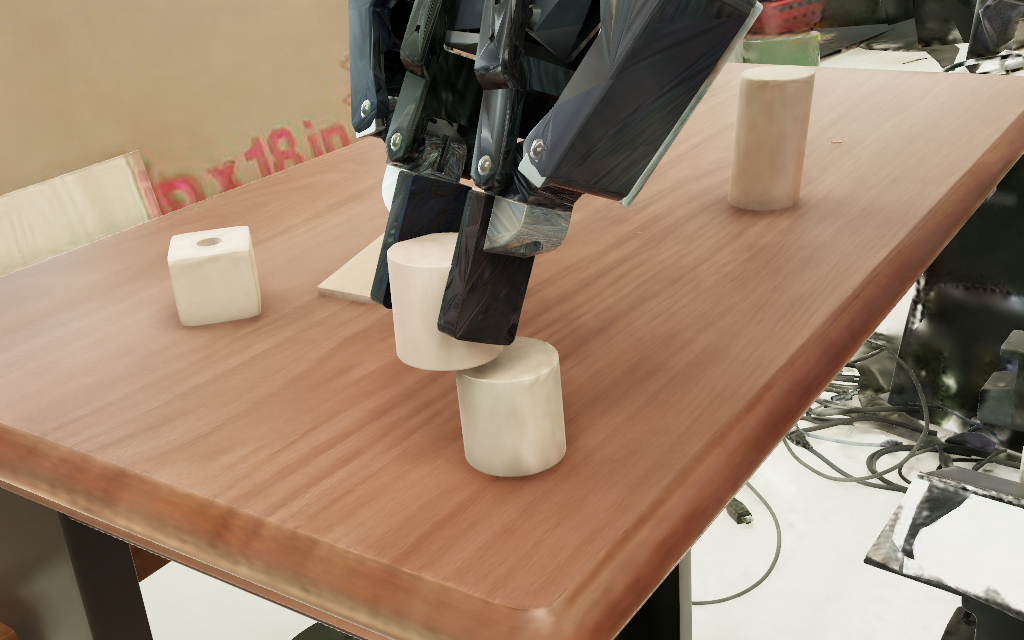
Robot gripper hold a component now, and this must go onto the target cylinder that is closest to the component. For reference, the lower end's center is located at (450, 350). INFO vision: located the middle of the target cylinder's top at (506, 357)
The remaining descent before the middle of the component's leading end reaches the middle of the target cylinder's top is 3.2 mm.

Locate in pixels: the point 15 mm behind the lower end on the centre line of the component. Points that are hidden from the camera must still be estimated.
(446, 299)

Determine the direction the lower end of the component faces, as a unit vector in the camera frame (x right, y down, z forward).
[0.04, 0.93, 0.36]

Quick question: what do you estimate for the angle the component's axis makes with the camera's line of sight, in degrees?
67

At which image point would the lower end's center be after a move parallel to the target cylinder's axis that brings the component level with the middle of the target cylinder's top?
(451, 361)

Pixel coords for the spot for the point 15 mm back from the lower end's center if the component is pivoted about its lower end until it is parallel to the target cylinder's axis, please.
(444, 299)

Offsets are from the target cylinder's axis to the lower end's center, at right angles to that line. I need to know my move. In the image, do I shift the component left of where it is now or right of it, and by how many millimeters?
Right of it, 15.2 mm

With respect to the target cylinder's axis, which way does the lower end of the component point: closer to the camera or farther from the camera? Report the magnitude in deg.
2° closer

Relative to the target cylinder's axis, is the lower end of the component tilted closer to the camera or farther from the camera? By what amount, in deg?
2° closer
